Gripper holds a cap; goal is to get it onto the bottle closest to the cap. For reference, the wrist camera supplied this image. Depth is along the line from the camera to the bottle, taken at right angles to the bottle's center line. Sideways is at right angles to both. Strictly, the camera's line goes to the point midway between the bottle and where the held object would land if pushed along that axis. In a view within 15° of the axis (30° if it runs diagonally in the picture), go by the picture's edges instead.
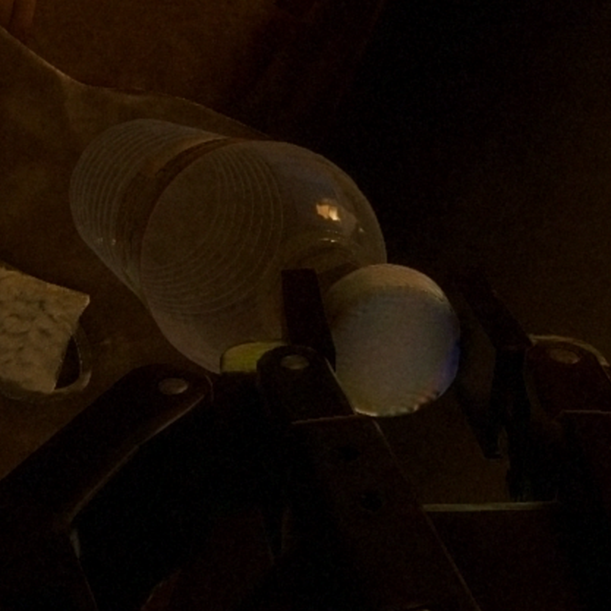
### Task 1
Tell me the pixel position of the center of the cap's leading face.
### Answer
(381, 330)
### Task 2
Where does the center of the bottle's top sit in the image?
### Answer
(343, 307)
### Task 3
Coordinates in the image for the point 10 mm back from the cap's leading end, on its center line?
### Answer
(390, 353)
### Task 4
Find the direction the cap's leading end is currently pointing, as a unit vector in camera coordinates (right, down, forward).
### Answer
[-0.04, -0.34, 0.94]
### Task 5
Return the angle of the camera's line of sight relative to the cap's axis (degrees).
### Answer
27
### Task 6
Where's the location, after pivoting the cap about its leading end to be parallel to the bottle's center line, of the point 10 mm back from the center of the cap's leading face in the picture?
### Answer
(407, 345)
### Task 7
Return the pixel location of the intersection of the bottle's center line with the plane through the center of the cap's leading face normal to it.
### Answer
(382, 329)
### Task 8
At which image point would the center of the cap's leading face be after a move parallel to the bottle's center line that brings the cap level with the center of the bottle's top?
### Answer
(342, 308)
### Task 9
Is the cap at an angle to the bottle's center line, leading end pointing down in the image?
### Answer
no
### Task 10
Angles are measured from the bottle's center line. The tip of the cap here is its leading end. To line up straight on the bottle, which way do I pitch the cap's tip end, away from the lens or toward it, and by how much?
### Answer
Toward the lens, 13°
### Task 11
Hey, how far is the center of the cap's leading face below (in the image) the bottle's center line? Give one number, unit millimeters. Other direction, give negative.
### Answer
0.2
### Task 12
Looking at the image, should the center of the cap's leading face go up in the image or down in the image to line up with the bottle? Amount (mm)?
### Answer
0.2 mm up
